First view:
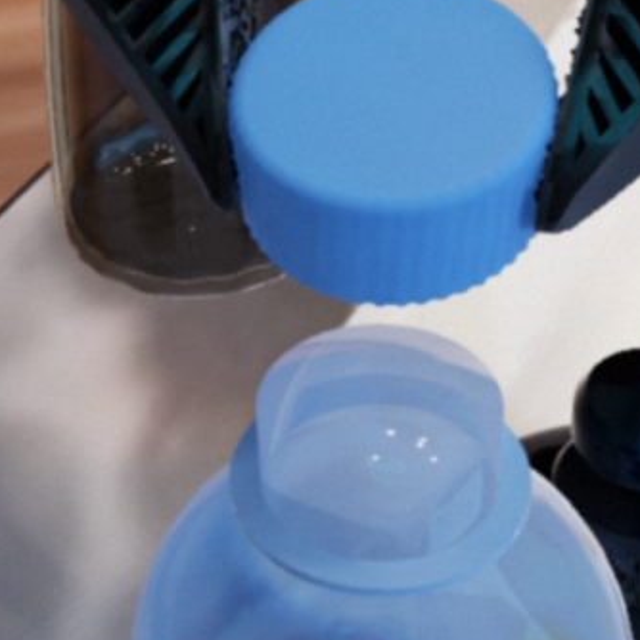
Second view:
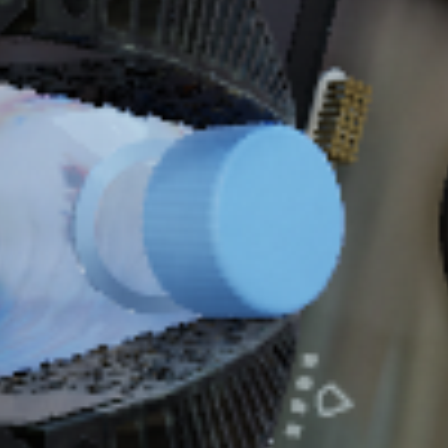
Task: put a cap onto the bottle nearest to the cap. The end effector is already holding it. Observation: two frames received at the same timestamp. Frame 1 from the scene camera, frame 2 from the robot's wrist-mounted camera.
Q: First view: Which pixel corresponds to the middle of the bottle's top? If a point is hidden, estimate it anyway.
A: x=378, y=403
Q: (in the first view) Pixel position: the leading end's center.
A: x=393, y=182
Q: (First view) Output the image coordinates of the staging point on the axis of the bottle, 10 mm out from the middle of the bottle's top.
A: x=379, y=329
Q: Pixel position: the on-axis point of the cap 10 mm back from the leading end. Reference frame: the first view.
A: x=391, y=113
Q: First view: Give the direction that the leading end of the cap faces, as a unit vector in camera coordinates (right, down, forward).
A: [0.14, 0.58, 0.80]
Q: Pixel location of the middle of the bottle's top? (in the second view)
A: x=193, y=225
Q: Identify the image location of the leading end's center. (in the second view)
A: x=216, y=222
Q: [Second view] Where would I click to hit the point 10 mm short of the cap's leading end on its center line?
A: x=265, y=220
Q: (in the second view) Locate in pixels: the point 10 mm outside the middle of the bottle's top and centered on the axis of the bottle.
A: x=225, y=223
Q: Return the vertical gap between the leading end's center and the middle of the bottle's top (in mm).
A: 21.6 mm
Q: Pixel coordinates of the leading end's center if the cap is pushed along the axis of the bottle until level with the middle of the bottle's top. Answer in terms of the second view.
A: x=145, y=225
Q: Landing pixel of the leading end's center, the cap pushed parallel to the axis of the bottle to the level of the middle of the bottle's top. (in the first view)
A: x=391, y=347
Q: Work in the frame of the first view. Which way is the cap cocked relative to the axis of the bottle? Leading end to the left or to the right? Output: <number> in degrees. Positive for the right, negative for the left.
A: 2
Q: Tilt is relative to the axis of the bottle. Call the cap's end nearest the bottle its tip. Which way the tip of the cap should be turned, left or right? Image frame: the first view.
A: It should be turned to the left.
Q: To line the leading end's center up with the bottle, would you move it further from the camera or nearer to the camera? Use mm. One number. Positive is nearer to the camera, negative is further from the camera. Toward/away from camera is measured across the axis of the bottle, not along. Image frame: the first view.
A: 8.7
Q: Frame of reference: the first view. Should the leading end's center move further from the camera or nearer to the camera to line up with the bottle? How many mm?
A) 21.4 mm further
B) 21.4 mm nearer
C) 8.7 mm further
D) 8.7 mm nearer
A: D
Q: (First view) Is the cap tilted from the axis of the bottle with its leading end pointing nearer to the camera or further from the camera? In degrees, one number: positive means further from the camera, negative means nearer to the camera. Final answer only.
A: 15
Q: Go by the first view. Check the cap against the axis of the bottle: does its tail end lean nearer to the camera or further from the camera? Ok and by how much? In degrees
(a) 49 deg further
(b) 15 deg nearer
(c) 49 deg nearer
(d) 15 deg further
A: b
